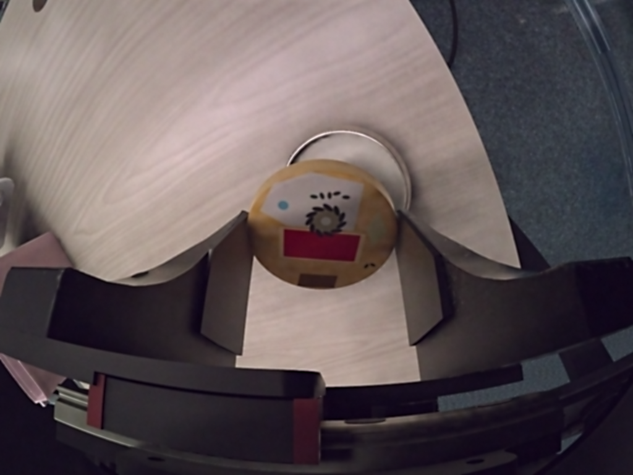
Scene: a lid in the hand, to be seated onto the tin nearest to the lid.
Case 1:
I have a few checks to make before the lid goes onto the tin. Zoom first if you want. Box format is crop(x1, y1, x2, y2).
crop(190, 50, 510, 370)
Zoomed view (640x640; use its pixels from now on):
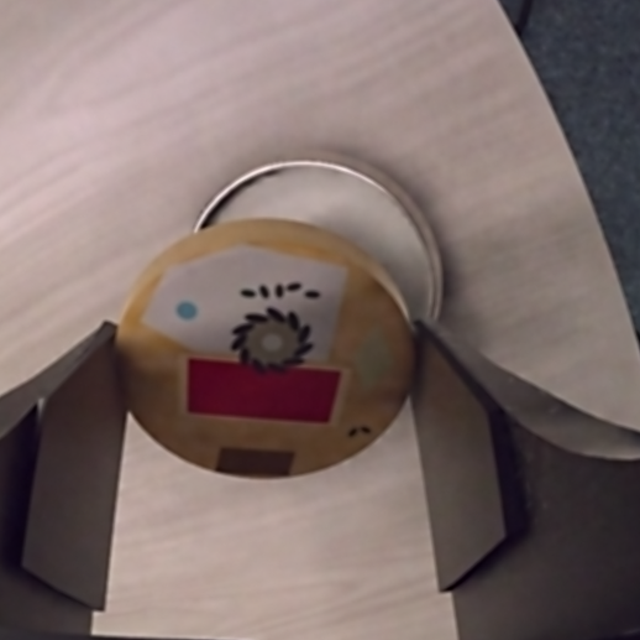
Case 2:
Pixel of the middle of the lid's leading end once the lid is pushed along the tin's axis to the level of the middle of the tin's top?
(280, 329)
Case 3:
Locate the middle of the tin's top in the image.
(304, 290)
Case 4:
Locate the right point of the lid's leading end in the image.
(410, 347)
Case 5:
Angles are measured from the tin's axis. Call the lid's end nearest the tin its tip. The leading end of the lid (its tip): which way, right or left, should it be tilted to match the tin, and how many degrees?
Right, 13.4°
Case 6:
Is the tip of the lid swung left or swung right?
It's swung left.
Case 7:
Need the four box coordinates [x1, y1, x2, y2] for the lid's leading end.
[118, 218, 411, 455]
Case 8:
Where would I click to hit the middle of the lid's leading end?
(264, 353)
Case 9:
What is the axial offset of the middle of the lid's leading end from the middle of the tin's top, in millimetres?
16.8
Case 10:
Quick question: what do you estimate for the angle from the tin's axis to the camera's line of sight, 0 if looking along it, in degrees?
19.2
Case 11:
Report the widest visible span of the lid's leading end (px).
293
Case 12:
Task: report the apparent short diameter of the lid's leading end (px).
237
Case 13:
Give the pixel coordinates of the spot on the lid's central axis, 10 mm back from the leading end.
(264, 379)
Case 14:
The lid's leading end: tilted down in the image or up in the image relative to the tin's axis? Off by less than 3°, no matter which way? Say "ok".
up
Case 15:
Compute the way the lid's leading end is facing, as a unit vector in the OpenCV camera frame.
[0.02, -0.62, 0.78]
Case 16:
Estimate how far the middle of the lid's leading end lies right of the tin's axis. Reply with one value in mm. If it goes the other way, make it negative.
-6.3
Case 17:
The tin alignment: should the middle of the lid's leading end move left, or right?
right
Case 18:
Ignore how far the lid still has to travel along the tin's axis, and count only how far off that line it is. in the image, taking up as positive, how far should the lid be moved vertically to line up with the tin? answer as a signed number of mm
+11.2 mm
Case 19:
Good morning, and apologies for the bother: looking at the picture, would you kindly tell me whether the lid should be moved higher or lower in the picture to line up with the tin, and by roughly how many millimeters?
Higher, by 11.2 mm
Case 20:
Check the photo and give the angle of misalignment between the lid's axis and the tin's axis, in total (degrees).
19.9
